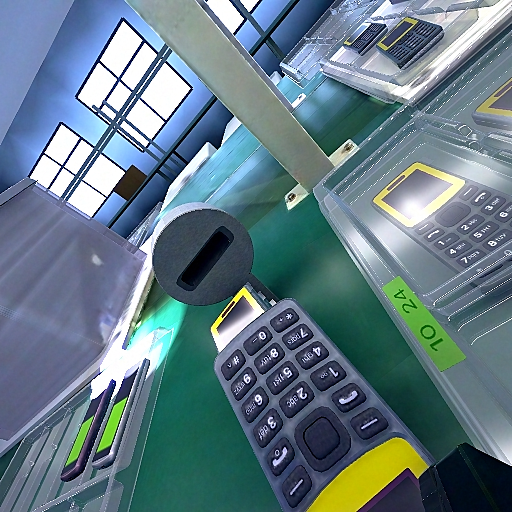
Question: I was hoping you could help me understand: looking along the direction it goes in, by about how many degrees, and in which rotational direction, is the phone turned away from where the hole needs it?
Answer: 9.0° clockwise
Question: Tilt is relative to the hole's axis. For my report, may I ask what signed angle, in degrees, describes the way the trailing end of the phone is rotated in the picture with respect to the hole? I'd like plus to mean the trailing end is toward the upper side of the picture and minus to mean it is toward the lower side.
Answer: -20.7°
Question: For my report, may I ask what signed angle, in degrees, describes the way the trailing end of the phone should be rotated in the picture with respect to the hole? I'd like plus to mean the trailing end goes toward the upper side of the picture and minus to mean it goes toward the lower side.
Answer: +20.7°
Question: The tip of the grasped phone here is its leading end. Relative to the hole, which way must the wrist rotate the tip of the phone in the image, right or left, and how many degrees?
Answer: Right, 11.3 degrees
